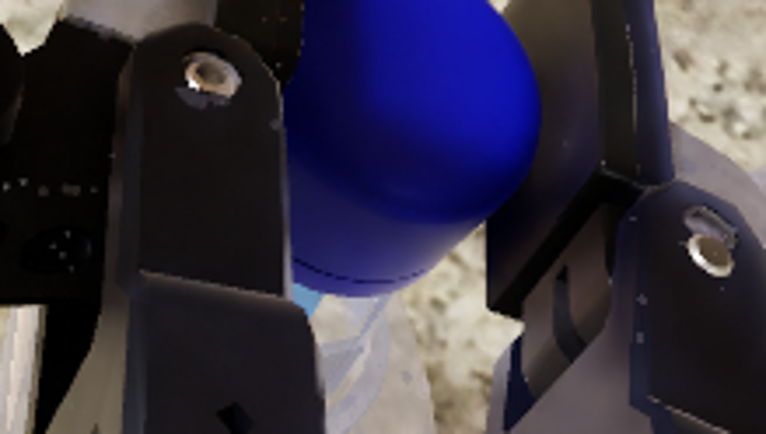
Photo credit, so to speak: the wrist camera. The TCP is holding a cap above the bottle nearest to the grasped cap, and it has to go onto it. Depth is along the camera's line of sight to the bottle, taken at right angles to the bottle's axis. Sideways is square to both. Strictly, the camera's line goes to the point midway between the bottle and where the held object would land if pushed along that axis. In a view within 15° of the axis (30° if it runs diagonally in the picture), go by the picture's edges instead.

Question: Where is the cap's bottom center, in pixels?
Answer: (333,166)
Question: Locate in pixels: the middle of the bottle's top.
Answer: (301,267)
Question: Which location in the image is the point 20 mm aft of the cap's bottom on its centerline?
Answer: (414,66)
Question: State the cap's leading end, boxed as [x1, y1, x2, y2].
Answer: [197, 46, 460, 299]
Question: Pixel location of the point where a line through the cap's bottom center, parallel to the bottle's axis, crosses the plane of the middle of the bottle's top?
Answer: (281,269)
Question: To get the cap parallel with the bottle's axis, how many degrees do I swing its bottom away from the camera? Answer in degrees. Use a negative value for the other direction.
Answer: 4
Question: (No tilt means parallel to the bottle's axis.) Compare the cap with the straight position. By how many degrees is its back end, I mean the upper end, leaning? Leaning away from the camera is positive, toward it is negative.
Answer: +4°
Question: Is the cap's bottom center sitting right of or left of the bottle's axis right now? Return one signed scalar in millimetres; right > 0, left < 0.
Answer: -1.9
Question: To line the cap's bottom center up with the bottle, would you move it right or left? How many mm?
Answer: right, 1.9 mm
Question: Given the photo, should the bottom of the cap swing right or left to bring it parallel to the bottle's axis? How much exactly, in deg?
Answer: right, 7°
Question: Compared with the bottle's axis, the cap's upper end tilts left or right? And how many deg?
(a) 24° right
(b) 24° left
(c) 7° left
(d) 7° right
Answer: d
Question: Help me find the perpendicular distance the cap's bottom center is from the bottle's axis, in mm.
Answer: 2.4 mm
